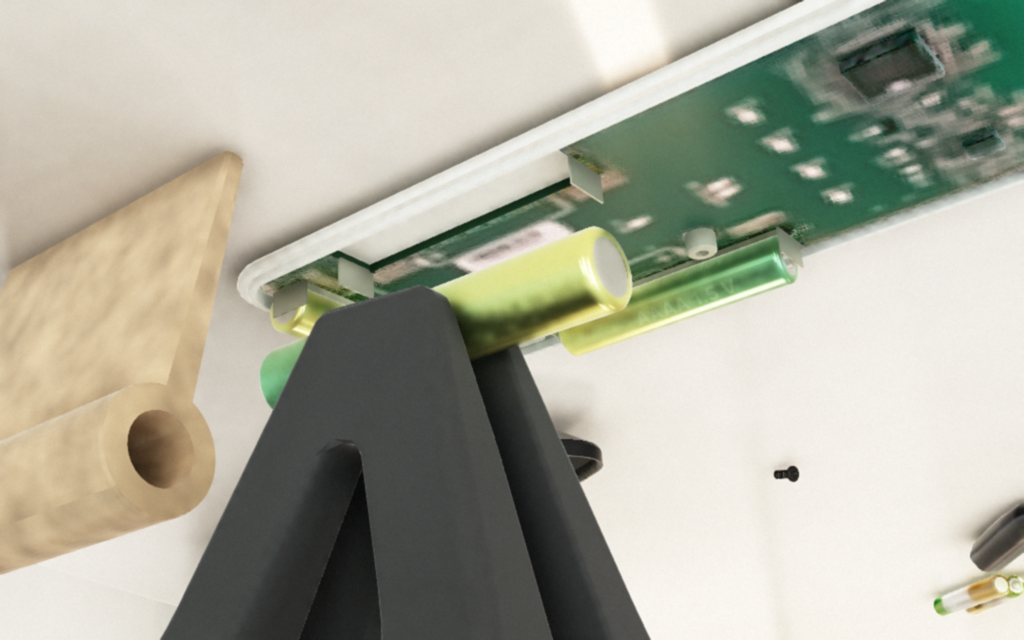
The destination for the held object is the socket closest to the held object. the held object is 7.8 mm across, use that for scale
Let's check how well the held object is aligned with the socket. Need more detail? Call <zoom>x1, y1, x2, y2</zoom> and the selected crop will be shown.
<zoom>110, 350, 390, 630</zoom>
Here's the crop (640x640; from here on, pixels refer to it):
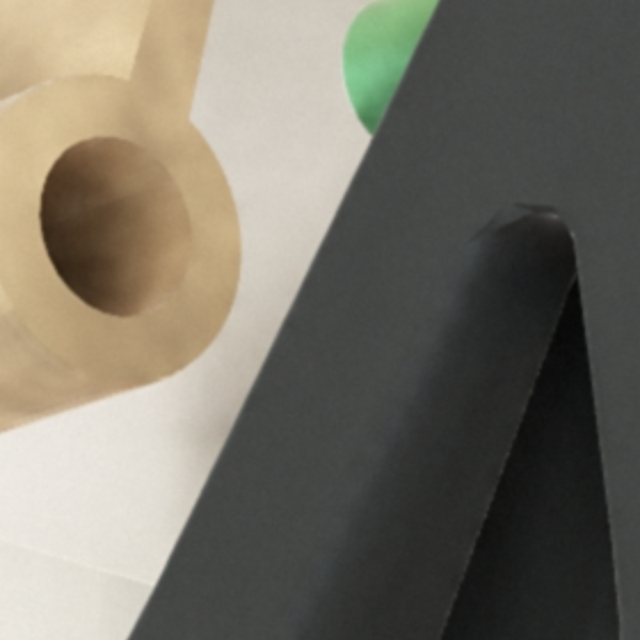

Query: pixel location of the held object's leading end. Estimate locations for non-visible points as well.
(386, 84)

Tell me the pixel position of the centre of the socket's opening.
(117, 225)

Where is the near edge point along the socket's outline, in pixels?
(47, 253)

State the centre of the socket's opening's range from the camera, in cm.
14.3 cm

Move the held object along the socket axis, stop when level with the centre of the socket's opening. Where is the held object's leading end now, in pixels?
(139, 180)

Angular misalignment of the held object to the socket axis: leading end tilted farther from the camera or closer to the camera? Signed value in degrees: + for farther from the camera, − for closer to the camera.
0

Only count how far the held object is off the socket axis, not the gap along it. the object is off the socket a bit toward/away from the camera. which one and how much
away, 2 mm

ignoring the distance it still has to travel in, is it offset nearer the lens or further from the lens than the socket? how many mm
further from the lens, 2 mm
